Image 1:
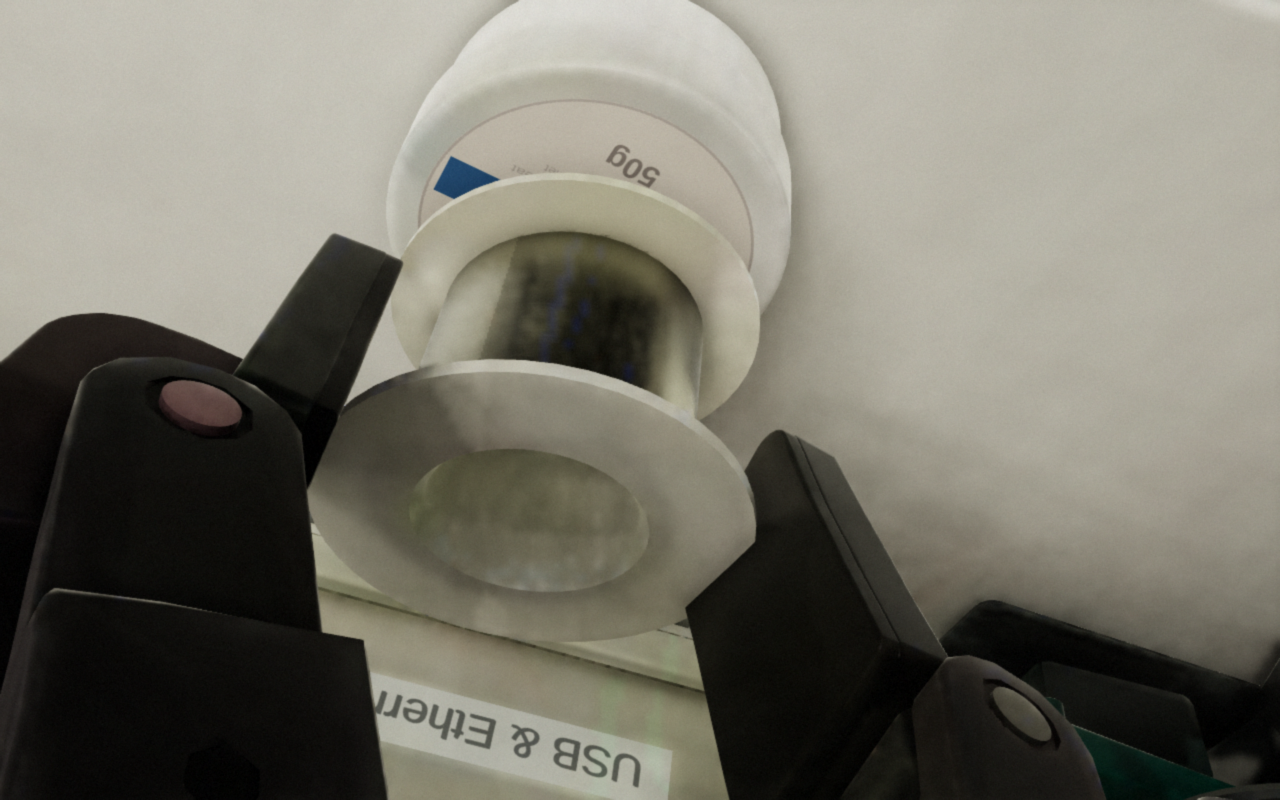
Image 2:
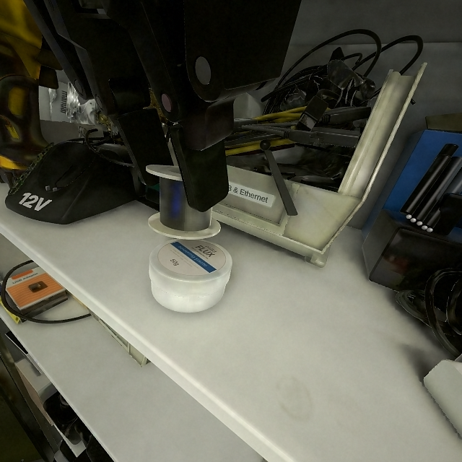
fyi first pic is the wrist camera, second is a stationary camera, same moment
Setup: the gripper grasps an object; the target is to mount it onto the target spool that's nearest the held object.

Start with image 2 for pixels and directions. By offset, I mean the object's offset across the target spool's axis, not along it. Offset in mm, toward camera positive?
7 mm
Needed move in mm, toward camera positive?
-7 mm
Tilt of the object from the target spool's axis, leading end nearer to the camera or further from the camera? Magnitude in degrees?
1° nearer
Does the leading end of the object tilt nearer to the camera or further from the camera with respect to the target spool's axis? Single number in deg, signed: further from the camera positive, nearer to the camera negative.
-1
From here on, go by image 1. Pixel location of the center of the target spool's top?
(582, 248)
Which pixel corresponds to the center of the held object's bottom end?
(574, 321)
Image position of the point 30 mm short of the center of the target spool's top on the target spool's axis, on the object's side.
(546, 387)
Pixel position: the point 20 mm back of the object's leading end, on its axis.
(548, 441)
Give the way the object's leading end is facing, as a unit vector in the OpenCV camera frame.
[0.10, -0.70, 0.71]
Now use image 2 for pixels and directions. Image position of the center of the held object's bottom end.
(185, 224)
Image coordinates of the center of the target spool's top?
(193, 254)
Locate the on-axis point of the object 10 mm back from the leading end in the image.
(187, 209)
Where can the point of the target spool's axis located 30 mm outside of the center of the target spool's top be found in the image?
(197, 217)
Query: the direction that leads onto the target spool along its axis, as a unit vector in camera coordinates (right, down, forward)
[-0.17, 0.89, 0.42]
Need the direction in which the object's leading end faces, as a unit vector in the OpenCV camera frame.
[-0.17, 0.90, 0.40]
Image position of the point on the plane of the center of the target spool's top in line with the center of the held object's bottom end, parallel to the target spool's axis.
(182, 260)
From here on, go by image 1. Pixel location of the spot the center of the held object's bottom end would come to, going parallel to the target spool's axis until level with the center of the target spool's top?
(606, 194)
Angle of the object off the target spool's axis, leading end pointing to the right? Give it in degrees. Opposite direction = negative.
-1
